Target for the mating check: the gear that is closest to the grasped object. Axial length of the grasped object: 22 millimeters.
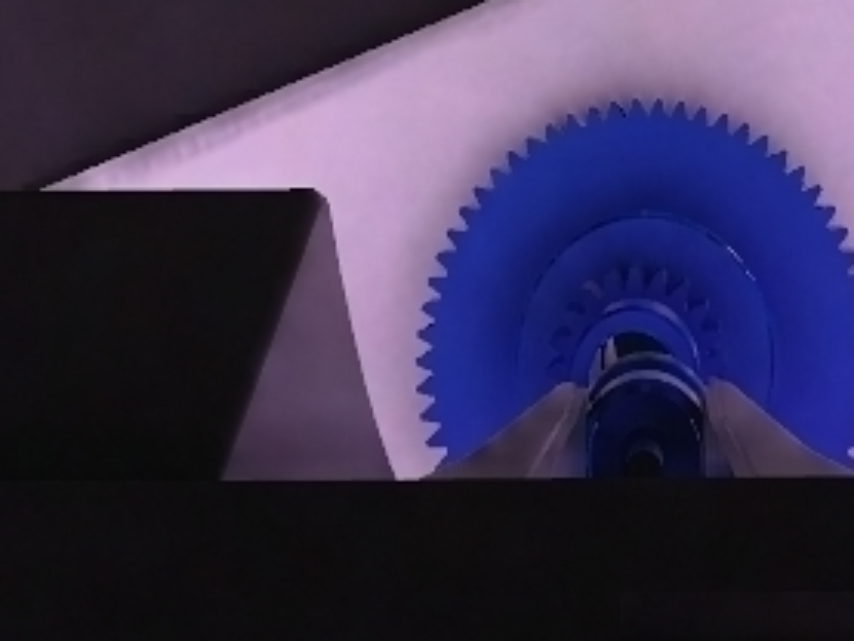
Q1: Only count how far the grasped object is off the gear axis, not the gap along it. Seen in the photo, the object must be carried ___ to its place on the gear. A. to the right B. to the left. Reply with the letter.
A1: B
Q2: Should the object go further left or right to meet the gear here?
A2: left
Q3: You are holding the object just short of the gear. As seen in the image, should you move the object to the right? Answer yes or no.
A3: No
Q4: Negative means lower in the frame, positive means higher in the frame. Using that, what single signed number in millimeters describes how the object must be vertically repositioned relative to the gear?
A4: +3 mm
